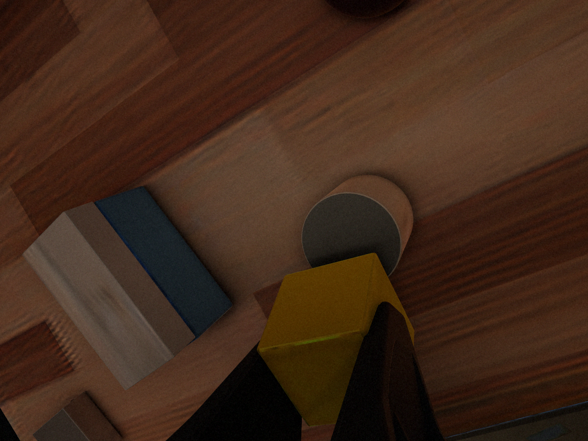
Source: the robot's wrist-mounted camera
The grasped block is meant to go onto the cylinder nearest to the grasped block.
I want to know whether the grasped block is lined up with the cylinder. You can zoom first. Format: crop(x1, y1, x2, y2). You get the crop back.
crop(230, 111, 560, 441)
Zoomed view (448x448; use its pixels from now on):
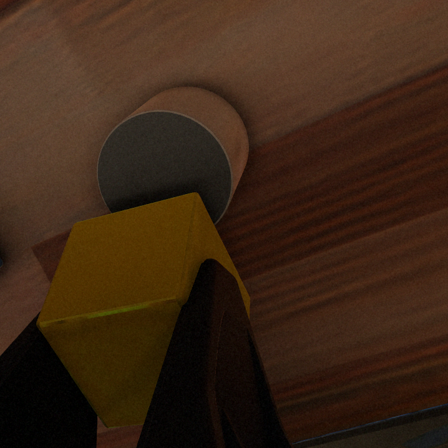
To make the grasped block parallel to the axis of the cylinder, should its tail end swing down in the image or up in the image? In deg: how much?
up, 18°
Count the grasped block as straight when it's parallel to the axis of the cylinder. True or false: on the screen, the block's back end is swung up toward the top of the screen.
False
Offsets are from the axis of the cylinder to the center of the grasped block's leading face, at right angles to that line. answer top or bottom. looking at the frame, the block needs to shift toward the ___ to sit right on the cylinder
top
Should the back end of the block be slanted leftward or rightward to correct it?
It should be slanted leftward.
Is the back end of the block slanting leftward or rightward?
It slants rightward.
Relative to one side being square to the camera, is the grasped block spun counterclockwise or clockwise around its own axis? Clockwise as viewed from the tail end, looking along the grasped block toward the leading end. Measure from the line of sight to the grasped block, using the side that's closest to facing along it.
counterclockwise
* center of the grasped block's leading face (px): (161, 259)
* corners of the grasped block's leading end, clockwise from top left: (72, 222), (198, 189), (251, 296), (130, 318)
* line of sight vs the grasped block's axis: 43°
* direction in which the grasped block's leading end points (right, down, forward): [0.22, -0.54, 0.81]
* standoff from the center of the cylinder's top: 7.9 mm
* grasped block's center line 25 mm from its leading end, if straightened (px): (129, 315)
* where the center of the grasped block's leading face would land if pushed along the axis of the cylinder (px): (170, 245)
